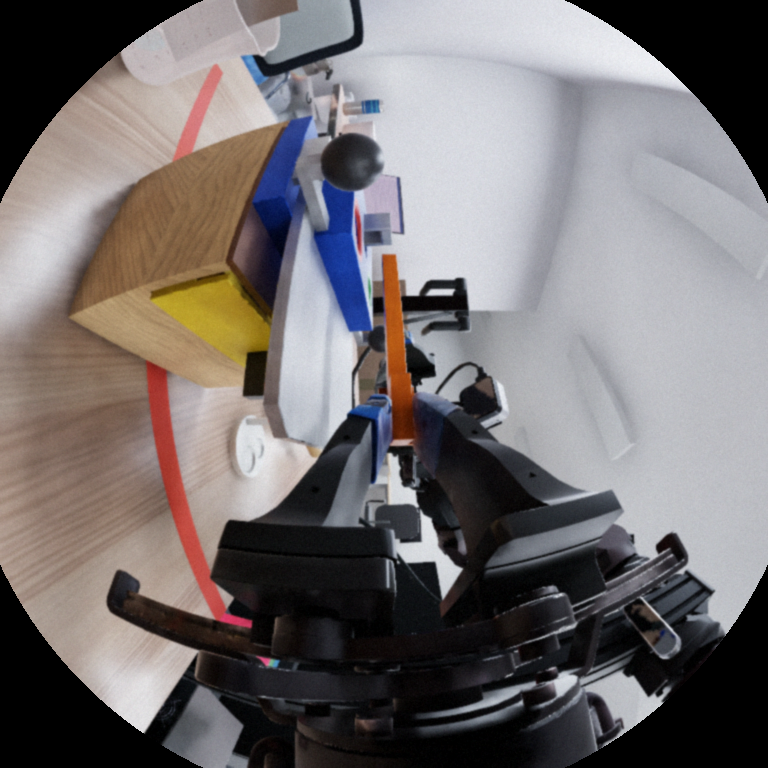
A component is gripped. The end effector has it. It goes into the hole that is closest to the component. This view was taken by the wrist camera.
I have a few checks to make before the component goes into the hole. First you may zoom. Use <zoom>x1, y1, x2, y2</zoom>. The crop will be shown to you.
<zoom>330, 190, 440, 300</zoom>
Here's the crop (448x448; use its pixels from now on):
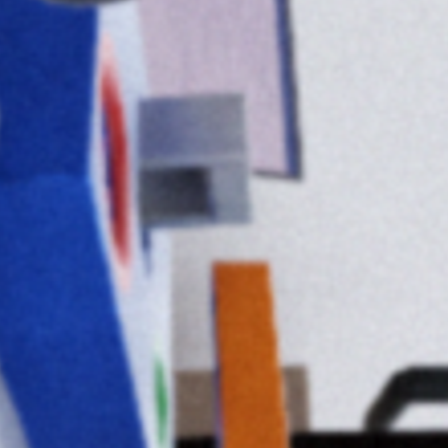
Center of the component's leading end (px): [240, 271]
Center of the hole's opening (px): [169, 193]
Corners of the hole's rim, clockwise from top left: [127, 173], [205, 168], [210, 213], [134, 218]
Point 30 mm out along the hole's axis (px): [170, 349]
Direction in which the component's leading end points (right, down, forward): [-0.03, -0.95, 0.31]
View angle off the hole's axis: 45°
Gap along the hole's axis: 16.4 mm
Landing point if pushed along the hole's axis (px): [236, 190]
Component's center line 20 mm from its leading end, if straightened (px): [245, 384]
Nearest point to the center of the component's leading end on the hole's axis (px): [169, 274]
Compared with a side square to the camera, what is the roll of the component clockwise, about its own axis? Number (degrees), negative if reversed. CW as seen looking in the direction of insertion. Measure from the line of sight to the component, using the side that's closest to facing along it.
6
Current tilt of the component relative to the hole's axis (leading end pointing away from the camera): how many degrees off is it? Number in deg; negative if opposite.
2
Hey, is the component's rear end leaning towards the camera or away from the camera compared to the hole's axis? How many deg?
2° towards
